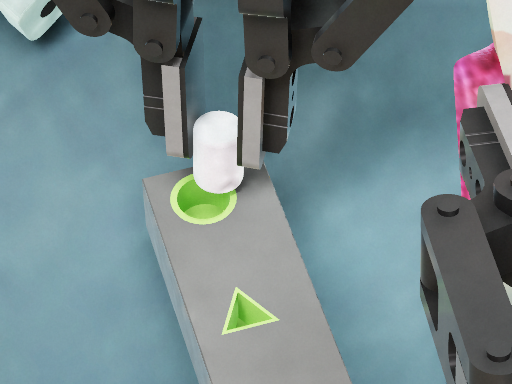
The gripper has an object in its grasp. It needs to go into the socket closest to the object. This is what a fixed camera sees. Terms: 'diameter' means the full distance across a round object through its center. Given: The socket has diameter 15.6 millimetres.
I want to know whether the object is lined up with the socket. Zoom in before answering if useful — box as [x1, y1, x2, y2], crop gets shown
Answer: [130, 110, 290, 270]
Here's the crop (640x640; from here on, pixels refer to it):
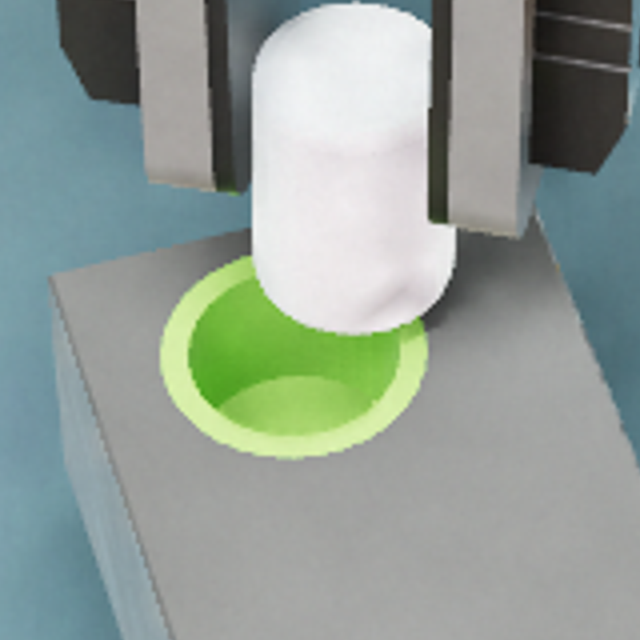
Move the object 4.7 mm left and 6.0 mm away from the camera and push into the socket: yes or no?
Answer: No. That move goes the wrong way. Tilt the object's rear end 4° towards the camera, pivoting on its leading end. Move the object 4.7 mm left and 6.0 mm towards the camera. Then guide it straight in.
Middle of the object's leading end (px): (353, 268)
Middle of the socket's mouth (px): (293, 352)
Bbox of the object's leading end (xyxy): [254, 197, 453, 342]
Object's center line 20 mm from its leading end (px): (354, 78)
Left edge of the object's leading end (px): (253, 271)
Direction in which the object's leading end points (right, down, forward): [-0.02, 0.68, 0.73]
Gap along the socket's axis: 2.0 mm
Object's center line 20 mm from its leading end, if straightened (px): (346, 93)
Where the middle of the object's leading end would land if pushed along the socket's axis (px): (354, 286)
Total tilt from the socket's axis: 4°
